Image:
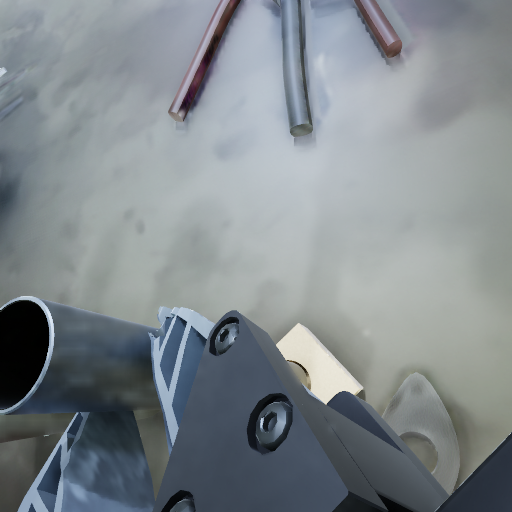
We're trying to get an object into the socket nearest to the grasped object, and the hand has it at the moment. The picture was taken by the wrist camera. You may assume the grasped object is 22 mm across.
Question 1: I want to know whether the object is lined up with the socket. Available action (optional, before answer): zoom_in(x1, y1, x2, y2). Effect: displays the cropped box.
zoom_in(250, 330, 350, 430)
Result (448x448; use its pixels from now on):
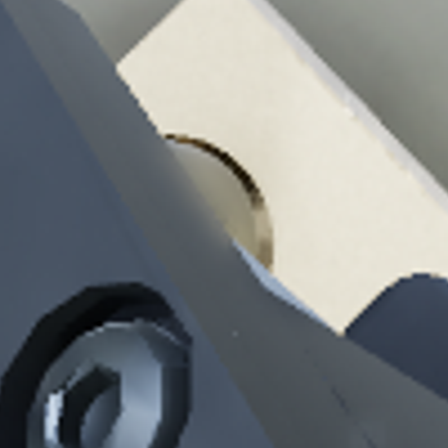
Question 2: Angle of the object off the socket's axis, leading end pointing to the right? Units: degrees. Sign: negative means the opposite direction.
6
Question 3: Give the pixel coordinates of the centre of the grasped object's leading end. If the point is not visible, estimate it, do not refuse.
x=169, y=238
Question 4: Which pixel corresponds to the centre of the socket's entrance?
x=172, y=240
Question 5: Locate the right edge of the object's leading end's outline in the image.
x=258, y=238
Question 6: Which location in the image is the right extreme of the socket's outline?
x=274, y=241
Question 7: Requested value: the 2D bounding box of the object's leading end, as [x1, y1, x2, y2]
[83, 142, 258, 337]
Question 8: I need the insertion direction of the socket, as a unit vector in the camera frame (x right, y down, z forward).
[0.30, 0.28, 0.91]
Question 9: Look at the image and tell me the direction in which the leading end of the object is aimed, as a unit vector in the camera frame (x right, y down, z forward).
[0.40, 0.32, 0.86]
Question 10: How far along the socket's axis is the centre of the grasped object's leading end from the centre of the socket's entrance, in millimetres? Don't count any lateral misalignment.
Unclear from nearly end-on: roughly 0 to 11 mm. A look from the side would settle it.
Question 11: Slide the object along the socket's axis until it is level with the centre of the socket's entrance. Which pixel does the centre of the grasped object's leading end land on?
x=174, y=237
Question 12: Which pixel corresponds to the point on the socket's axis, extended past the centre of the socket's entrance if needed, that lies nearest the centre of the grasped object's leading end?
x=166, y=241
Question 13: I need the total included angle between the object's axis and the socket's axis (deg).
7
